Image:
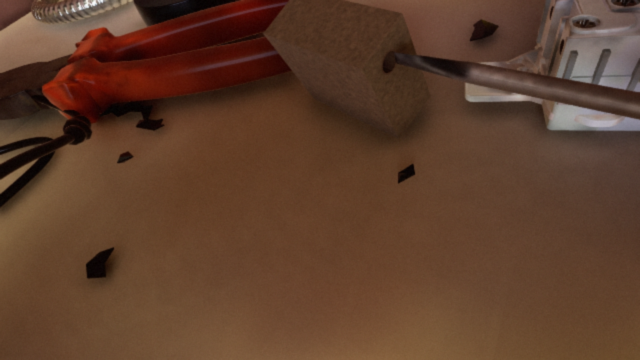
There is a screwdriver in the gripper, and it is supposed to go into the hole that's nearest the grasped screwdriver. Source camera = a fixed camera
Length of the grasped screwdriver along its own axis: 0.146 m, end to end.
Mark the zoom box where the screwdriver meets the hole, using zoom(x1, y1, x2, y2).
zoom(340, 0, 540, 200)
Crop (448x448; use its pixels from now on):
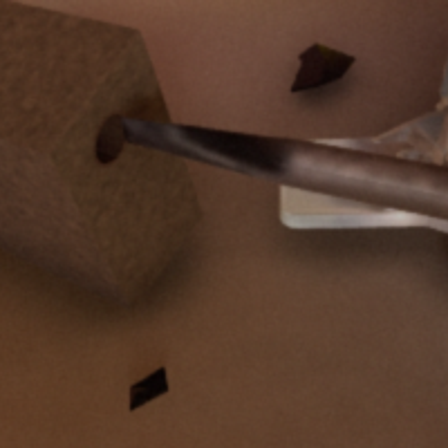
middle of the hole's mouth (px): (111, 139)
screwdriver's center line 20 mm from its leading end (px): (293, 163)
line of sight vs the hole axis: 56°
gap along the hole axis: 0.23 cm
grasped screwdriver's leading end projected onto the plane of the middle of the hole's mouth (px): (109, 125)
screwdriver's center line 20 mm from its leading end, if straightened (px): (278, 178)
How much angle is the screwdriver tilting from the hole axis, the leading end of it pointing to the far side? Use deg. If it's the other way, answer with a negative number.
-7
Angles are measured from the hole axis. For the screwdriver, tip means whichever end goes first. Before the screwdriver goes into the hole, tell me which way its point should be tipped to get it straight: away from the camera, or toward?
Away
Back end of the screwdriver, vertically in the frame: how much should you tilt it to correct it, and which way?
5°, down
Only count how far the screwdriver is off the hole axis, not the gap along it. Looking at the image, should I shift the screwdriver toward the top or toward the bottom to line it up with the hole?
Shift it toward the bottom of the image.
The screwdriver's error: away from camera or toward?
Toward the camera.
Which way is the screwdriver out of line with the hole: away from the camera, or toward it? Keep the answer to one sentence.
It is out of line toward the camera.
